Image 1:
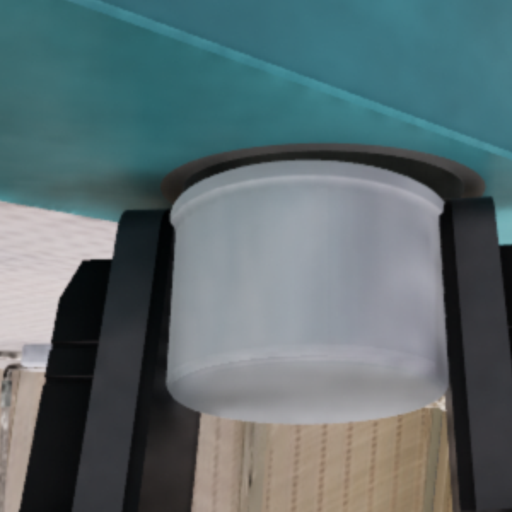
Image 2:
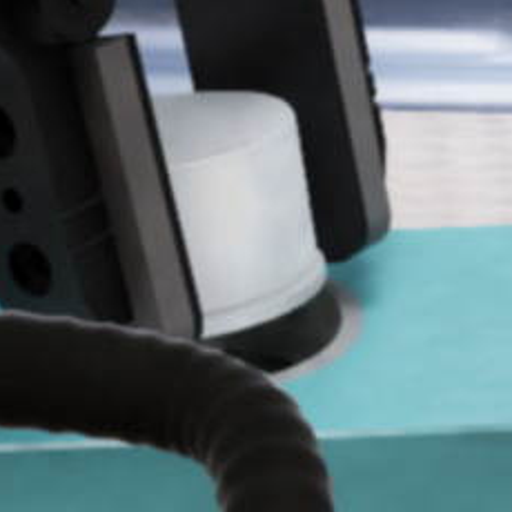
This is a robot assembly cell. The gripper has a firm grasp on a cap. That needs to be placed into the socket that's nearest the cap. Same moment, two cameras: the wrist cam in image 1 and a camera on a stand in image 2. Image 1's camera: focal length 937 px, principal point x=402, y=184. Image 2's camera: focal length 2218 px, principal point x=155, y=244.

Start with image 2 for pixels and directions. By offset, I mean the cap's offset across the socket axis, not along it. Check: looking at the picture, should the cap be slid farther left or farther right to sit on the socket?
Farther right

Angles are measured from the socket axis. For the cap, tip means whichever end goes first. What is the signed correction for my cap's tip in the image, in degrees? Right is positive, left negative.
-7°

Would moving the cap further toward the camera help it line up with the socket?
No

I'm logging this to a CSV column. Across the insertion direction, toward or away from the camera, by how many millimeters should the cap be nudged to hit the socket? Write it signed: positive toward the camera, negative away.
-1

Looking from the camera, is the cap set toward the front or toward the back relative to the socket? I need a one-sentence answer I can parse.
It is set toward the front.

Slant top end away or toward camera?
toward
